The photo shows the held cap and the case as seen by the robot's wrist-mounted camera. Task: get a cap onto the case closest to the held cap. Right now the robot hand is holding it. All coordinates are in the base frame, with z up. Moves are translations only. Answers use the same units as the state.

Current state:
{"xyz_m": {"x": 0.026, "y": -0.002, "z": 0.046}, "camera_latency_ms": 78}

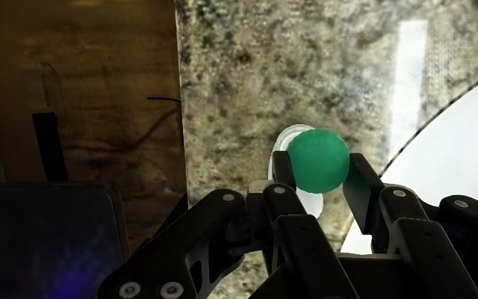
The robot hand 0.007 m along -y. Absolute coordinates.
{"x": 0.026, "y": -0.009, "z": 0.046}
